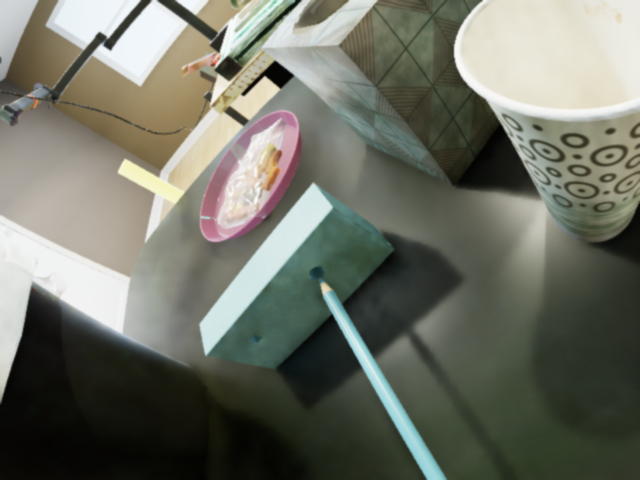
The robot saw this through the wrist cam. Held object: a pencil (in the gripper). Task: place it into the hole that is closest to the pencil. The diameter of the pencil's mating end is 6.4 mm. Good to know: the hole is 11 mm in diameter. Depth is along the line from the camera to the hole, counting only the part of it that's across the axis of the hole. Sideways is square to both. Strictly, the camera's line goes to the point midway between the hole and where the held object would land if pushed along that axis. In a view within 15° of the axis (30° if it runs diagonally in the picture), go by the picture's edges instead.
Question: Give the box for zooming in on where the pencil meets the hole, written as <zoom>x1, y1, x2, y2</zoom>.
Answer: <zoom>270, 230, 370, 330</zoom>
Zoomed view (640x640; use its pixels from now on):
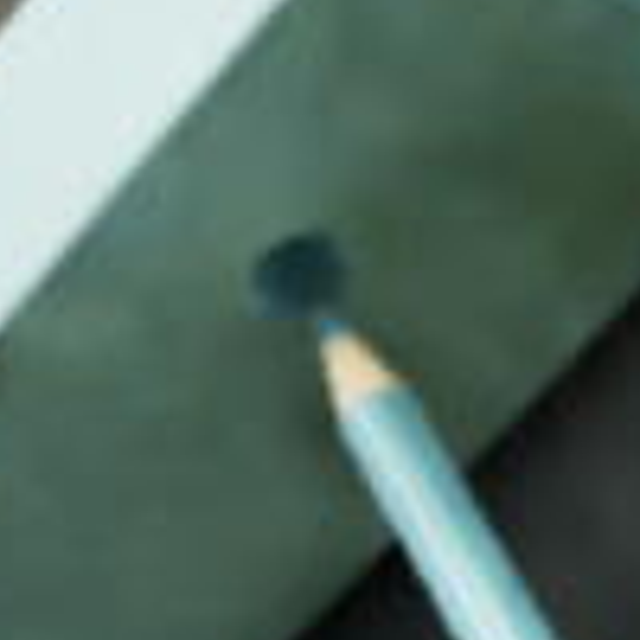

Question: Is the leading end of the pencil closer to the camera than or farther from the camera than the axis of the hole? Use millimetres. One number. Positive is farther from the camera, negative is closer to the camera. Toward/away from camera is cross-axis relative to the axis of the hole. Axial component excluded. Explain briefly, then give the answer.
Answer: Leading end at [318, 310], hole at [299, 276]
Gap along the axis ≈ 7.5 mm
Pushed straight in, it lands at [289, 259]
Its miss has a component of 19.4 px closer to the camera
Scale that way ≈ 6.93 px/mm
Offset = 19.4 / 6.93 = 2.8 mm
=> -2.8

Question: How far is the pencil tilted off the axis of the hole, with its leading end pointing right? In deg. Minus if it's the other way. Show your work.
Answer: Leading end at [318, 310]
30 mm back along its center line: [449, 540]
If it were straight, that would be at [450, 540]
The difference has a component of 0.6 px left
At about 11.76 px/mm, that's 0.6 / 11.76 = 0.1 mm
Its back end leans asin(0.1 / 30) = 0° that way
=> 0

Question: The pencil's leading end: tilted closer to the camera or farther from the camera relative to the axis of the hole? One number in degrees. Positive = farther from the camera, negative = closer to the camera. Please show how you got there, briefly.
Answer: If it were straight, the pencil would be seen about 49° from end-on
It's seen about 49° from end-on
Its back end leans 49 - 49 = 0°
=> 0

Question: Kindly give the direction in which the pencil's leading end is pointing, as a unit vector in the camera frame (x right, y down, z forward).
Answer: [-0.37, -0.58, 0.73]

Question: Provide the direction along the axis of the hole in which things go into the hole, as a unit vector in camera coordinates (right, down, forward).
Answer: [-0.37, -0.58, 0.73]
